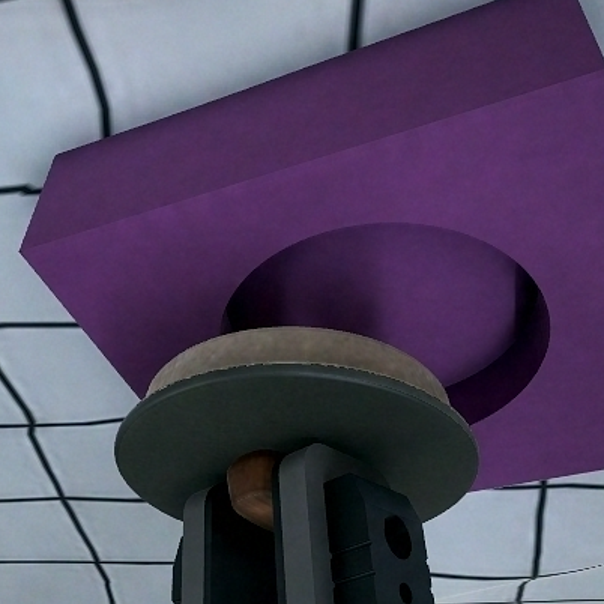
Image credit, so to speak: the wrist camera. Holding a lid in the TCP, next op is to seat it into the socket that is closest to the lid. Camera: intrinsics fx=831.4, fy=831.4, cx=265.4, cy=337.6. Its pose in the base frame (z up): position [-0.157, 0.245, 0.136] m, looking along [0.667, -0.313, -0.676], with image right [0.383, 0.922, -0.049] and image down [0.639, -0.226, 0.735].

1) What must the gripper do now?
Swing the lid's back end 6° nearer to the camera, pivoting on its leading end. Move the lid 15.5 mm to the right and 1.3 mm further from the camera. Then slide it straight in.
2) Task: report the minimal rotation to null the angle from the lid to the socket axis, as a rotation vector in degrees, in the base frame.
[-2, -6, 0]
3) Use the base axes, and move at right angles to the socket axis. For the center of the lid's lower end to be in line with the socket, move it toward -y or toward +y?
+y
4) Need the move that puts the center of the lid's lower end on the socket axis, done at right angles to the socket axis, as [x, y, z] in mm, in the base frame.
[6.0, 14.3, 0.0]
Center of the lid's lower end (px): (296, 413)
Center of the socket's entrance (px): (381, 349)
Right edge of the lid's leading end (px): (449, 413)
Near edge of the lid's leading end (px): (287, 322)
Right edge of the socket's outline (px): (548, 347)
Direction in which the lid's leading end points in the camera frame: [0.05, -0.81, 0.59]
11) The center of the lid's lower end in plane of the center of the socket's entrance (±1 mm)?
No
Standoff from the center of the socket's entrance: 16.1 mm
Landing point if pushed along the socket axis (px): (298, 346)
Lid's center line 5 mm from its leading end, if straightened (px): (295, 437)
